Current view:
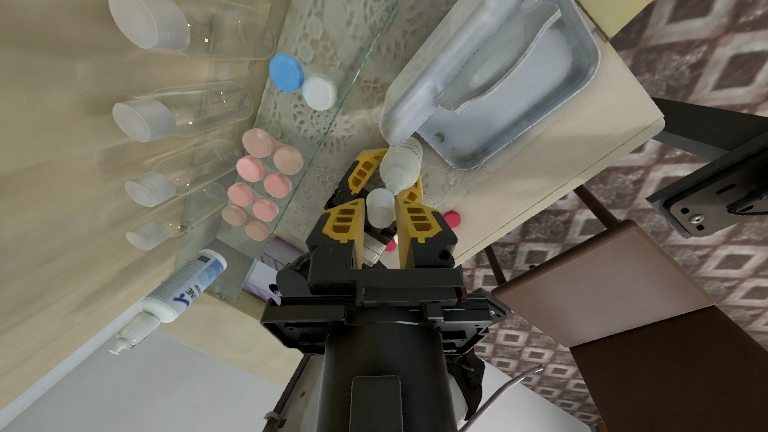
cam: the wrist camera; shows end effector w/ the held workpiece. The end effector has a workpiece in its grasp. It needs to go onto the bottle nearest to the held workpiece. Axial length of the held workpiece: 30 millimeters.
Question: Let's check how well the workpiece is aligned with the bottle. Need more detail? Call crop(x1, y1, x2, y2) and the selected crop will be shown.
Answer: crop(340, 140, 440, 240)
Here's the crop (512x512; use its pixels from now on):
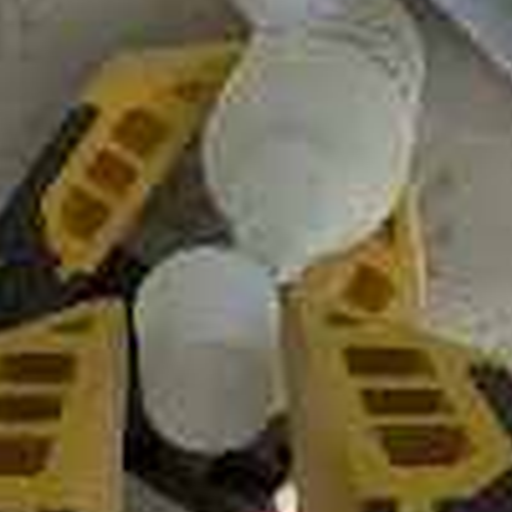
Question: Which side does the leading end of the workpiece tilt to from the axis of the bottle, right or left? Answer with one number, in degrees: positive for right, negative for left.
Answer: -10
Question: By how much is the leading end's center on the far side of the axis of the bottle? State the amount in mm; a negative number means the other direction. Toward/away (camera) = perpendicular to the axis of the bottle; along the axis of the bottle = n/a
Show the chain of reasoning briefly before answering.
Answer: Leading end at (206, 313), bottle at (265, 270)
Gap along the axis ≈ 13.7 mm
Pushed straight on, it lands at (220, 275)
Its miss has a component of 19.3 px to the far side
Scale that way ≈ 4.82 px/mm
Offset = 19.3 / 4.82 = 4.0 mm
Answer: 4.0
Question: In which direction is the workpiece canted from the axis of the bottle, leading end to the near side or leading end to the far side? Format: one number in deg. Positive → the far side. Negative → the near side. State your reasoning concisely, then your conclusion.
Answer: Leading end at (206, 313)
30 mm back along its center line: (210, 398)
If it were straight, that would be at (168, 414)
The difference has a component of 25.2 px to the near side
At about 5.31 px/mm, that's 25.2 / 5.31 = 4.7 mm
Its back end leans asin(4.7 / 30) = 9° that way, so its leading end points to the far side
Answer: 9
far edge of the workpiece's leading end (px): (188, 375)
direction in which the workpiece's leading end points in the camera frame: [-0.03, -0.48, 0.88]
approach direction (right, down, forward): [0.18, -0.56, 0.81]
